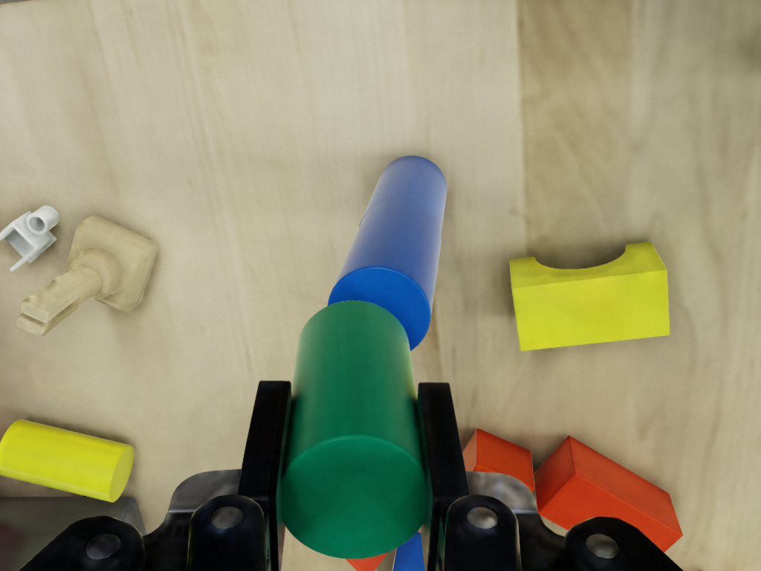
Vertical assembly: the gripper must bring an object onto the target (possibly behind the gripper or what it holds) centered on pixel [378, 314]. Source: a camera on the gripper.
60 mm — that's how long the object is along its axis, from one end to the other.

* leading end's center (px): [353, 350]
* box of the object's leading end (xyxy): [297, 299, 409, 398]
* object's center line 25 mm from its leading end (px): [353, 402]
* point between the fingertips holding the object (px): [354, 416]
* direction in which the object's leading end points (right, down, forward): [-0.04, -0.40, 0.92]
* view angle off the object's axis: 29°
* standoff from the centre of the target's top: 17 mm
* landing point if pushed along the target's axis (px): [362, 320]
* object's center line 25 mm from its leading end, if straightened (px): [336, 403]
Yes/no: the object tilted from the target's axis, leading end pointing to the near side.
no
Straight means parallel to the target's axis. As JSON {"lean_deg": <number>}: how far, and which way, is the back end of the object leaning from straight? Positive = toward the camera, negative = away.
{"lean_deg": 4}
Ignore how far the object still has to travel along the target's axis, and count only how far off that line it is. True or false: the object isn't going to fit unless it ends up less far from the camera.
True
